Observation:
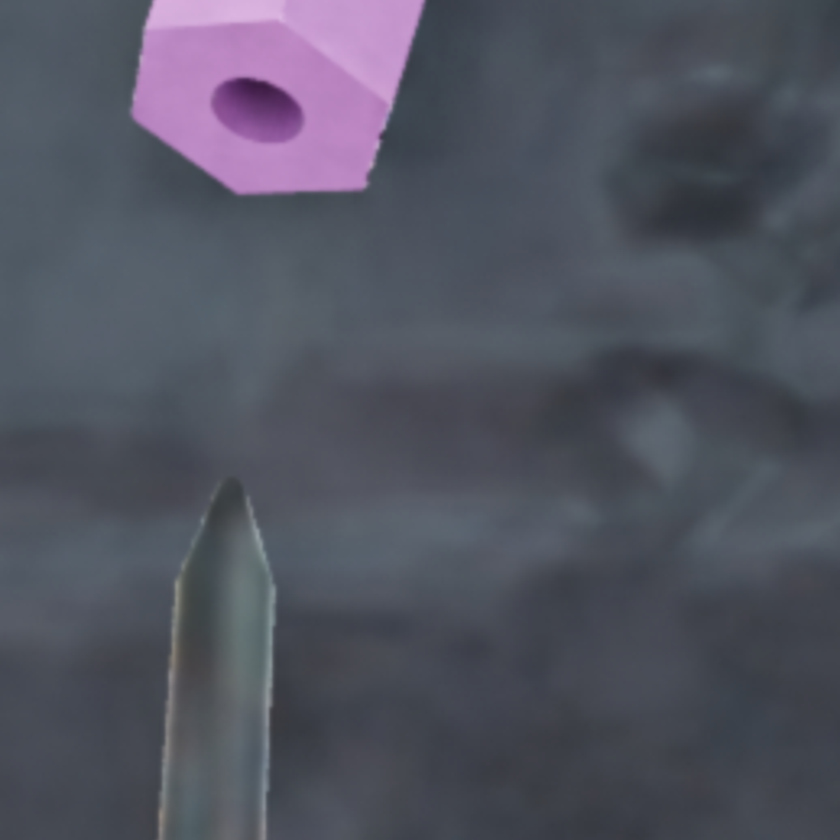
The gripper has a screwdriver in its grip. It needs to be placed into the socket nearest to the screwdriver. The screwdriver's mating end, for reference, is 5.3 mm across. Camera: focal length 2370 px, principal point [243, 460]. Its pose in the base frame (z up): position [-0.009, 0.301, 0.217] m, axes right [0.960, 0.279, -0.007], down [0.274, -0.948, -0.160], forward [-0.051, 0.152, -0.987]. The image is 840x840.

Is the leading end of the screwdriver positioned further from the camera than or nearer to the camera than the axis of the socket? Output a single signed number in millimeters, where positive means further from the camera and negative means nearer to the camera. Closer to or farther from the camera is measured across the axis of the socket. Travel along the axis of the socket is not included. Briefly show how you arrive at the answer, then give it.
Leading end at [230, 484], socket at [257, 111]
Gap along the axis ≈ 28.9 mm
Pushed straight in, it lands at [354, 98]
Its miss has a component of 43.2 px nearer to the camera
Scale that way ≈ 9.97 px/mm
Offset = 43.2 / 9.97 = 4.3 mm
Final answer: -4.3
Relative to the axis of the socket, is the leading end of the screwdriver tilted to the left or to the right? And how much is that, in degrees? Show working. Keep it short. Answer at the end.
Leading end at [230, 484]
20 mm back along its center line: [213, 798]
If it were straight, that would be at [128, 804]
The difference has a component of 76.8 px to the right
At about 19.39 px/mm, that's 76.8 / 19.39 = 4.0 mm
Its rear end leans asin(4.0 / 20) = 12° that way, so its leading end points to the left
Final answer: Left, 12°
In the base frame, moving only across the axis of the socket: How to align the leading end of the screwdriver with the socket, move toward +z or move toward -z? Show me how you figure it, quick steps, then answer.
Move to the right ≈ -5.5 mm, along [1.00, -0.03, -0.08]
Move further from the camera ≈ 4.3 mm, along [-0.08, -0.36, -0.93]
z: -5.5 × -0.08 + 4.3 × -0.93 = -3.6 mm
Final answer: -z
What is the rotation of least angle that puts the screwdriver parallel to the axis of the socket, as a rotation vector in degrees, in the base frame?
[7, -4, -11]
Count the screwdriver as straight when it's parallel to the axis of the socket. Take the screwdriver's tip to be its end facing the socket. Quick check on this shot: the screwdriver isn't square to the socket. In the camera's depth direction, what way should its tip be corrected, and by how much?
Toward the camera, 9°
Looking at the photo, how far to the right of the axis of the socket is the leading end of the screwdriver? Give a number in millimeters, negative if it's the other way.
5.5
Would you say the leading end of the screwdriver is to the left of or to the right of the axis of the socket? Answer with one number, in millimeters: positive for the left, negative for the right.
-5.5
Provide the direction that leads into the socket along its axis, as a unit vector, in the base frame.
[0.00, 0.93, -0.36]
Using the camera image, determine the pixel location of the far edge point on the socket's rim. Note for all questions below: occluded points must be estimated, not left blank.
[248, 139]
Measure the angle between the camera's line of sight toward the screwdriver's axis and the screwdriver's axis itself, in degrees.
53°
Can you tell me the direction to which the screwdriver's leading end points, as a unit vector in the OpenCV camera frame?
[0.04, -0.80, 0.61]
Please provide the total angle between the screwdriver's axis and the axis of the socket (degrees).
14°
